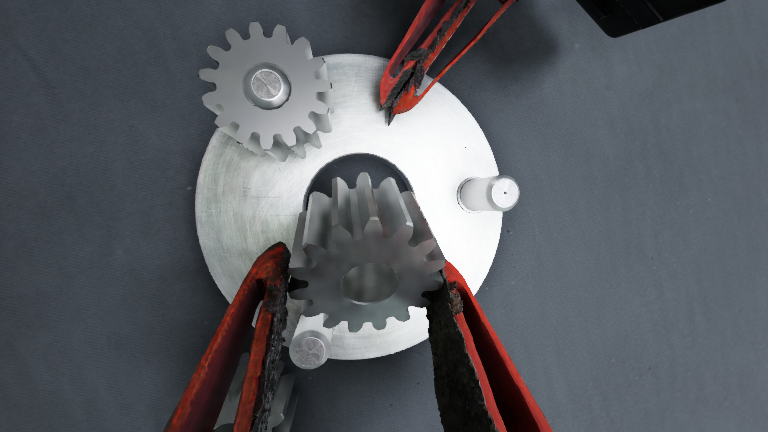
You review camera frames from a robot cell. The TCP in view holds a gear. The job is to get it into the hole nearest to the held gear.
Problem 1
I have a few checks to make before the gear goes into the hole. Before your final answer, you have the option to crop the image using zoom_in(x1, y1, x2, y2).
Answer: zoom_in(220, 90, 460, 330)
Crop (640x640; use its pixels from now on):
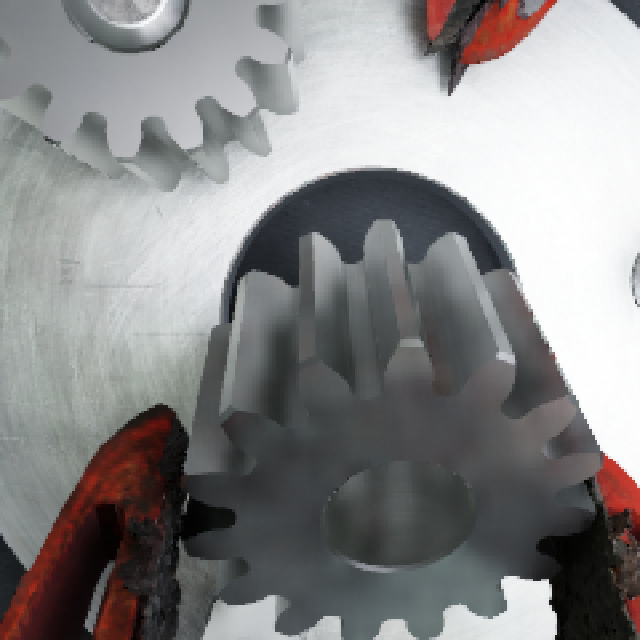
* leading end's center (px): [378, 370]
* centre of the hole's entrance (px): [377, 321]
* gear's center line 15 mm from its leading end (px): [390, 449]
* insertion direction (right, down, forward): [-0.15, -0.04, 0.99]
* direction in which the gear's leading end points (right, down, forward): [-0.15, -0.55, 0.82]
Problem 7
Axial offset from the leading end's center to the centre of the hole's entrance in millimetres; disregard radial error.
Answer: Can't tell exactly when looking along the axis: roughly 26 to 40 mm. A look from the side would settle it.
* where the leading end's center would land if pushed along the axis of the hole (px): [366, 354]
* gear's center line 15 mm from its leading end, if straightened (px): [388, 383]
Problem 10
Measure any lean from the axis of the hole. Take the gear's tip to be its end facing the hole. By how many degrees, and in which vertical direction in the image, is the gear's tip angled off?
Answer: 30.6° up
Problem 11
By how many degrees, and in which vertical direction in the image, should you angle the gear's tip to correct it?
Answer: 30.6° down
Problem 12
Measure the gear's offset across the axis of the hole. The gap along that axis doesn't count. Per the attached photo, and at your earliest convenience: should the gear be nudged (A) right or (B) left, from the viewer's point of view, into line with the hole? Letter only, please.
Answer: A
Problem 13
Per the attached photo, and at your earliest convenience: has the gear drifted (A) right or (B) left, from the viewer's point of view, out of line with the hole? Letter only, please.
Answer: B
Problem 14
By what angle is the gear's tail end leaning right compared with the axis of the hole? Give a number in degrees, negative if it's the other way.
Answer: +1.4
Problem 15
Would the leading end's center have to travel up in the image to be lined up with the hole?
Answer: yes
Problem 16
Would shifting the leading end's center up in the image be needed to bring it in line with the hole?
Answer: yes
